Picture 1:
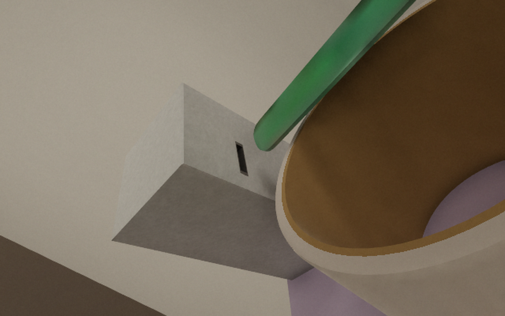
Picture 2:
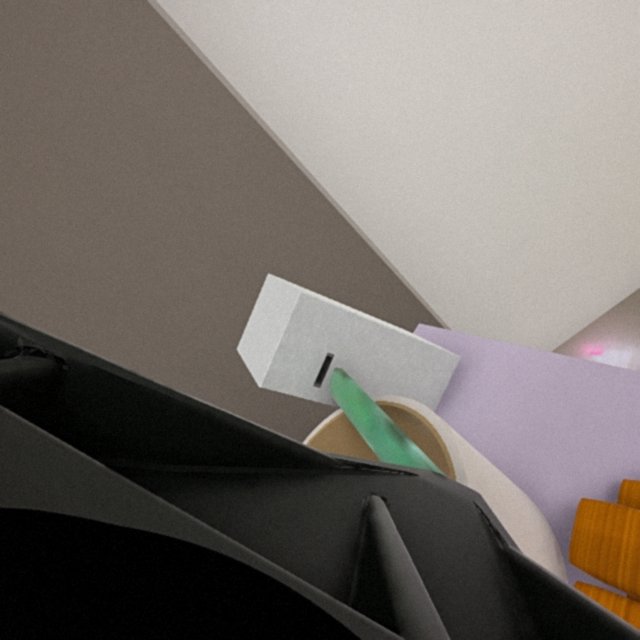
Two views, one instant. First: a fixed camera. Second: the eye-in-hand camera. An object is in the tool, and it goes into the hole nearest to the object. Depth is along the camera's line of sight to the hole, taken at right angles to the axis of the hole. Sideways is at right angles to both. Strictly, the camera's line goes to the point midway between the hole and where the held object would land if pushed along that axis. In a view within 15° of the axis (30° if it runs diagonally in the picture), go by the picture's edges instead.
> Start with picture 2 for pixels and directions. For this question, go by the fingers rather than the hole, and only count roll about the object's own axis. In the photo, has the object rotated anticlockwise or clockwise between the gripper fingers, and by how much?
It has rotated 10° anticlockwise between the fingers.

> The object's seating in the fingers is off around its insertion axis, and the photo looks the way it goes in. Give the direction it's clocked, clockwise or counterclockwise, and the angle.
counterclockwise, 10°

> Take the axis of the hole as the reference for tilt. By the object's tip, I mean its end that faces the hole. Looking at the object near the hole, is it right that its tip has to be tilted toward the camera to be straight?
Yes

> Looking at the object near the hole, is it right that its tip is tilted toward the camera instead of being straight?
No

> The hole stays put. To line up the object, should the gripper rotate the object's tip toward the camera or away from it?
Rotate the tip 5° toward the camera.

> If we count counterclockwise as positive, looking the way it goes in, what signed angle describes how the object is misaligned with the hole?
13°

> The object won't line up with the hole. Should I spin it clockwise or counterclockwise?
Spin it 13° clockwise.

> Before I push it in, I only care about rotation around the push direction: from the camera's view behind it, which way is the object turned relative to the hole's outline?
Counterclockwise
